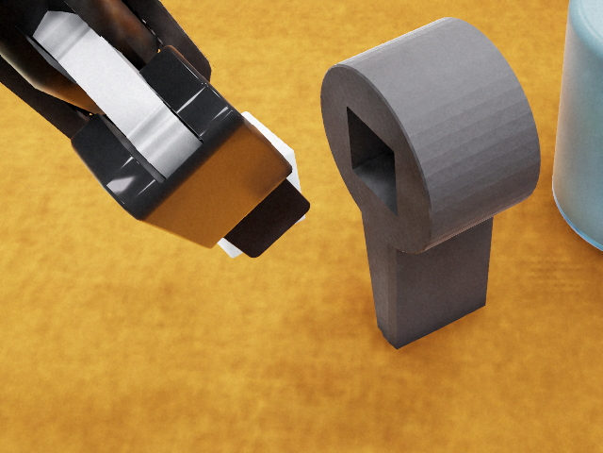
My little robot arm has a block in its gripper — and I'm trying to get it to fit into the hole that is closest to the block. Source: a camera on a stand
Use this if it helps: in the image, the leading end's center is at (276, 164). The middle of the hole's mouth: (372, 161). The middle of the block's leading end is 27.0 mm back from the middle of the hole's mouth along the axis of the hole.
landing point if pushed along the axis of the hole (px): (359, 126)
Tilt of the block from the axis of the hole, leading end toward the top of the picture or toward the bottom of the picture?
up
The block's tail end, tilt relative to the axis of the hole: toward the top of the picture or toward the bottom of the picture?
down
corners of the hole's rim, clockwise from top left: (346, 105), (394, 151), (397, 217), (352, 170)
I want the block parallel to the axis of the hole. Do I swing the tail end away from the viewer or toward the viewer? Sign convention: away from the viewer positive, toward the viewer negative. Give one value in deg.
3
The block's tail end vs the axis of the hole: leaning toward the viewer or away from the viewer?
toward
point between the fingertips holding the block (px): (255, 195)
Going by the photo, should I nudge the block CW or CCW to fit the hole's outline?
Nudge it 3° CW.
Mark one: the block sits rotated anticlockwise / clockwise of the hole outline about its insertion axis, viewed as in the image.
anticlockwise
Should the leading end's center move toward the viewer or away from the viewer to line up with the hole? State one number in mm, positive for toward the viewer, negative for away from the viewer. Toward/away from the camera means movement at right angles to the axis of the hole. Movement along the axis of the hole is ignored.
-2.2
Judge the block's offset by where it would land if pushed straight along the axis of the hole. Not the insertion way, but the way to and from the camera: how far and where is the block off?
2.2 mm too close to the camera
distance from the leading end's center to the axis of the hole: 10.8 mm
